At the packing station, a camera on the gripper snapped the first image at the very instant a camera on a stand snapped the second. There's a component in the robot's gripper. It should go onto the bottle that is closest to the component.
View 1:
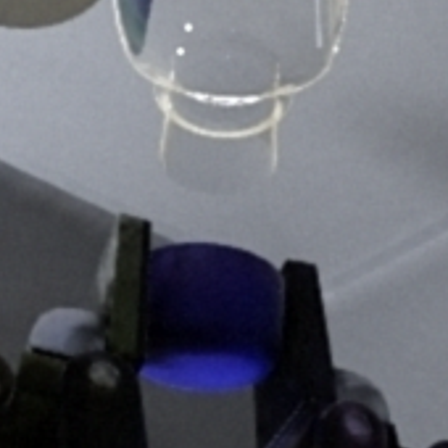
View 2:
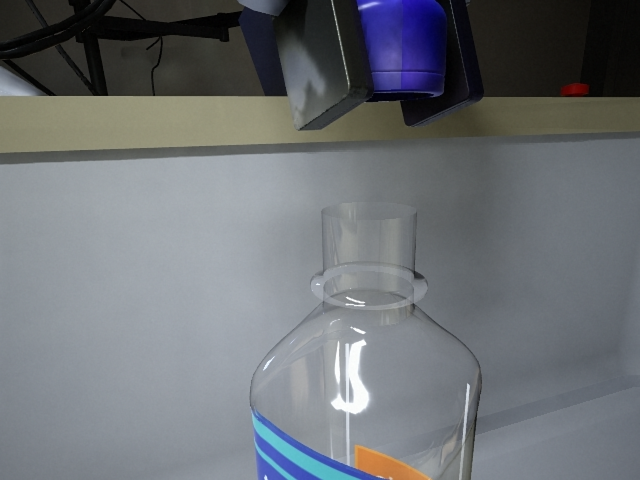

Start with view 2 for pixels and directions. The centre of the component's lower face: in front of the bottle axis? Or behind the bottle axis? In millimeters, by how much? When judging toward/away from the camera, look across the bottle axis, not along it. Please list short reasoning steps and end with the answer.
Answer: View 2: leading end at (378, 97), bottle at (368, 274)
View 1: leading end at (207, 280), bottle at (222, 98)
Let g be the gap along the axis, d the offset away from view 2's camera, and s the offset to the right in view 2
s ≈ 2.2 mm
In view 2 it looks 43.4 mm out along the axis: 0.94 g + 0.35 d = 43.4
In view 1 it looks 0.0 mm across the axis (right is positive): 0.87 d + 0.5 s = 0.0
Solving: g = 46.6 mm, d = -1.3 mm
Answer: In front, 1.3 mm

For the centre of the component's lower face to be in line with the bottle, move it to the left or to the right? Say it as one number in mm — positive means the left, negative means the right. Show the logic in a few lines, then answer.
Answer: Leading end at (378, 97), bottle at (368, 274)
Gap along the axis ≈ 46.8 mm
Pushed straight on, it lands at (375, 276)
Its miss has a component of 7.8 px to the right
Scale that way ≈ 3.6 px/mm
Offset = 7.8 / 3.6 = 2.2 mm
Answer: 2.2
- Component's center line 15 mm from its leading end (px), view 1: (199, 348)
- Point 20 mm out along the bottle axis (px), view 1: (217, 166)
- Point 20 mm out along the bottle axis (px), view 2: (368, 204)
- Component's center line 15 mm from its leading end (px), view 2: (378, 30)
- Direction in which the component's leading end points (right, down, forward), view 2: [0.03, 0.96, 0.27]
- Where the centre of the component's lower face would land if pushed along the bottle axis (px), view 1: (222, 105)
